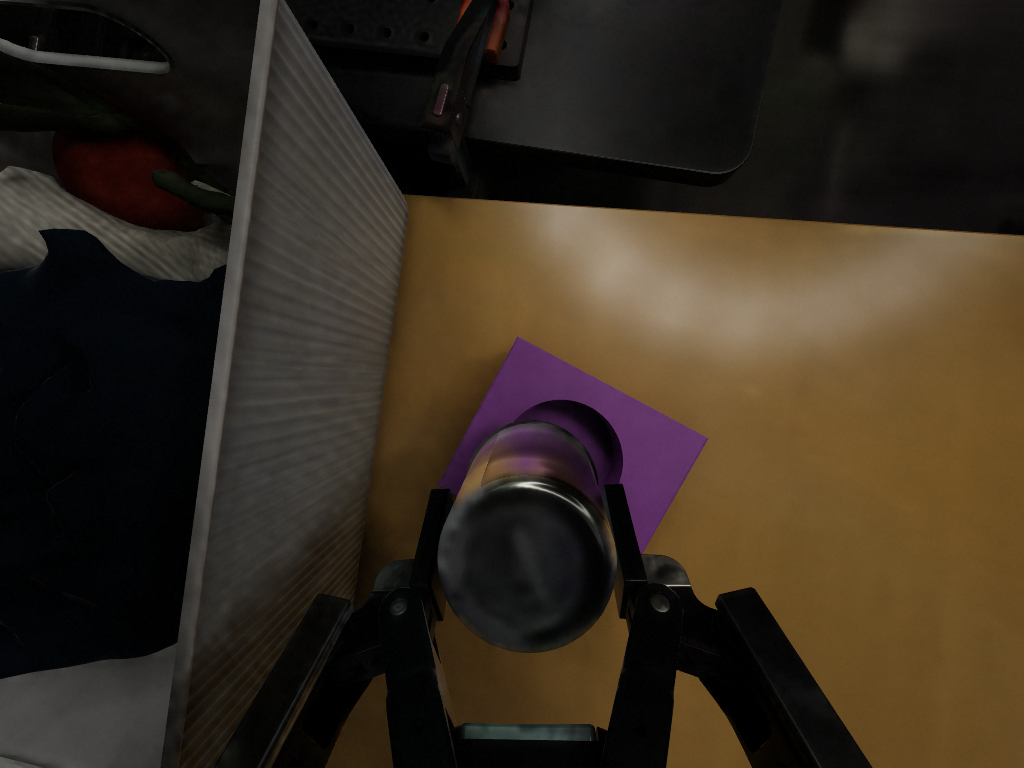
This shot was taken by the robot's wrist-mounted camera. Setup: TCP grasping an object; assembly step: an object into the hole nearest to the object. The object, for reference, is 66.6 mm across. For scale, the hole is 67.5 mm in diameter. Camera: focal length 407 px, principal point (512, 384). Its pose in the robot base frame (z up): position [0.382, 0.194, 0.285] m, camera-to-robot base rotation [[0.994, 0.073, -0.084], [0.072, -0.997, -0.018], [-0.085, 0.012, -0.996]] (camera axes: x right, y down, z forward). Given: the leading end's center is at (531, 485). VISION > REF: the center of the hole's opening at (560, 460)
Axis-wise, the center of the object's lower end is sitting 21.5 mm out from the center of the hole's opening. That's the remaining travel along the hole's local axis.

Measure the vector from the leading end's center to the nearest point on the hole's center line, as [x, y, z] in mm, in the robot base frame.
[14.9, 9.9, 0.0]

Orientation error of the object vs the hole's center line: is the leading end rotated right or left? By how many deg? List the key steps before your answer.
Leading end at (531, 485)
50 mm back along its center line: (529, 518)
If it were straight, that would be at (526, 519)
The difference has a component of 2.7 px right
At about 2.61 px/mm, that's 2.7 / 2.61 = 1.0 mm
Its back end leans asin(1.0 / 50) = 1° that way, so its leading end points left
So: 1 degree left

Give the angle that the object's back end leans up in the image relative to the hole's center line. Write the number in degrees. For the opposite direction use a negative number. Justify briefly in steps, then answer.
Leading end at (531, 485)
50 mm back along its center line: (529, 518)
If it were straight, that would be at (526, 519)
The difference has a component of 1.3 px up in the image
At about 2.6 px/mm, that's 1.3 / 2.6 = 0.5 mm
Its back end leans asin(0.5 / 50) = 1° that way, so its leading end points down in the image
So: 1

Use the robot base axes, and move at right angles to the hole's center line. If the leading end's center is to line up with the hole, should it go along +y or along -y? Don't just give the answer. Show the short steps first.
Move right ≈ 15.6 mm, along [1.00, 0.07, 0.00]
Move down in the image ≈ -8.8 mm, along [0.07, -1.00, 0.00]
y: 15.6 × 0.07 + -8.8 × -1.0 = 9.9 mm
So: +y

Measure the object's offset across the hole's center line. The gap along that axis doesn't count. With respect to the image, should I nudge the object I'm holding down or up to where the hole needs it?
up

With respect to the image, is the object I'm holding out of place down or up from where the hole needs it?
down

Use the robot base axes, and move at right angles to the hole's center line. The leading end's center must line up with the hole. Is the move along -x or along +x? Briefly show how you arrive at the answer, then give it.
Move right ≈ 15.6 mm, along [1.00, 0.07, 0.00]
Move down in the image ≈ -8.8 mm, along [0.07, -1.00, 0.00]
x: 15.6 × 1.0 + -8.8 × 0.07 = 15.0 mm
So: +x
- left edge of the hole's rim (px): (500, 459)
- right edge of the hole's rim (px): (623, 461)
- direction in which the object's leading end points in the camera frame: [0.06, 0.00, 1.00]
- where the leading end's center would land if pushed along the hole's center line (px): (532, 475)
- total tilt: 1 degree
